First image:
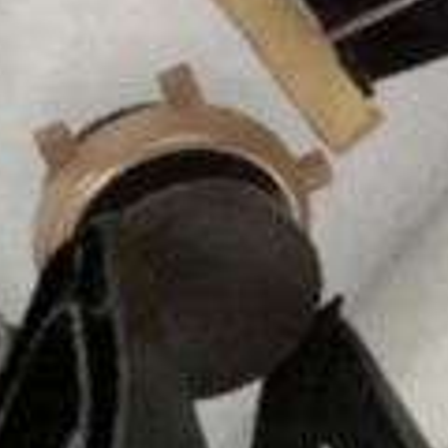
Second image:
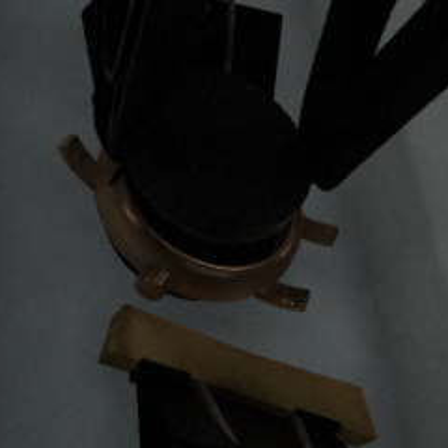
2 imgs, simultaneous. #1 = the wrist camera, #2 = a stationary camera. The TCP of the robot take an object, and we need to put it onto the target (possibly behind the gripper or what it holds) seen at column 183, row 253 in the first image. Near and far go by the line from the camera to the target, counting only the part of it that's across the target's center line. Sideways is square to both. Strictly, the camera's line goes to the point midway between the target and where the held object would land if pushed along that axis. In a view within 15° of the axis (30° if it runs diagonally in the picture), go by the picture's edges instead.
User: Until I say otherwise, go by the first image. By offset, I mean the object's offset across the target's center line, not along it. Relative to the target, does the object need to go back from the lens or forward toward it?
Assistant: Forward toward the lens, 2 mm.
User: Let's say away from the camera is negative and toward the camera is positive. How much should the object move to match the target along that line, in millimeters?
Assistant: +2 mm
